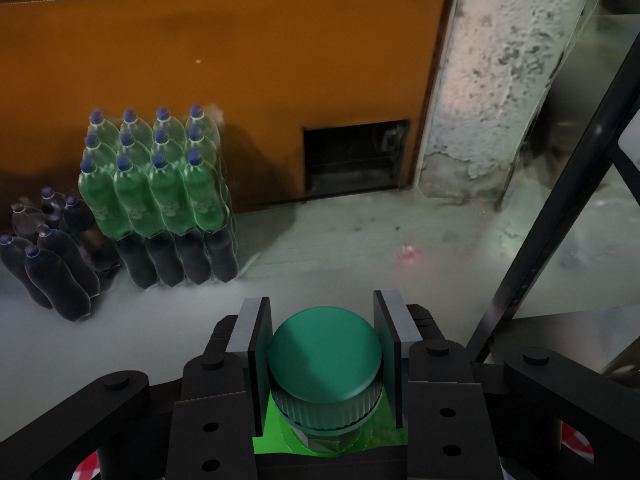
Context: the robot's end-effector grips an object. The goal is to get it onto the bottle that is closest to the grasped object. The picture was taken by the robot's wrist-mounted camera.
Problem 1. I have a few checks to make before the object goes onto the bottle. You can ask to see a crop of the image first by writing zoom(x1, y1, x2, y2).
zoom(240, 270, 450, 480)
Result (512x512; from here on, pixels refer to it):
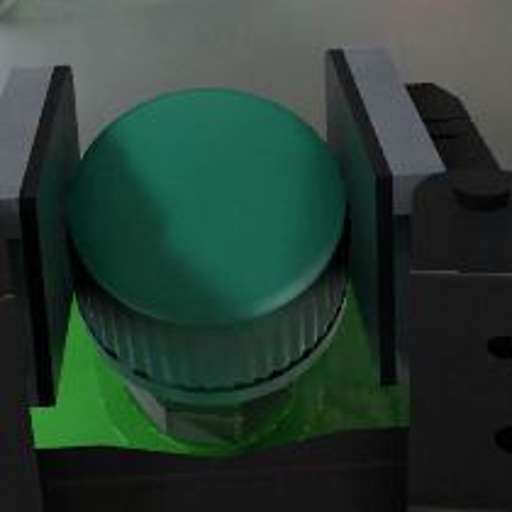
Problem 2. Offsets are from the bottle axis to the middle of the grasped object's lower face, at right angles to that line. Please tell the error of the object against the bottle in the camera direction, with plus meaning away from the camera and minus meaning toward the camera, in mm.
-3.7 mm
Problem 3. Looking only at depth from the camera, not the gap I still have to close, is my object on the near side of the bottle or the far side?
It's on the near side.
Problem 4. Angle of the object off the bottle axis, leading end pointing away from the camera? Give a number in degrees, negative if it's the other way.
-9
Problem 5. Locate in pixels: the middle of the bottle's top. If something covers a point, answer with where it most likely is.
(212, 321)
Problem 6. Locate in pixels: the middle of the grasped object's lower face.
(211, 274)
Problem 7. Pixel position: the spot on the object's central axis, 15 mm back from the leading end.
(206, 201)
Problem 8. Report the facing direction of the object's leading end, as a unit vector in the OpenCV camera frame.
[0.04, 0.71, 0.70]
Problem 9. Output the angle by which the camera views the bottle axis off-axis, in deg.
19°
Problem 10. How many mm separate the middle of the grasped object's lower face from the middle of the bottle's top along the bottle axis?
26.2 mm
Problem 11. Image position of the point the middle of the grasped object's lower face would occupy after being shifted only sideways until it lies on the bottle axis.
(213, 244)
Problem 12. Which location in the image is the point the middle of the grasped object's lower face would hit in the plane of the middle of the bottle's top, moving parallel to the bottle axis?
(210, 349)
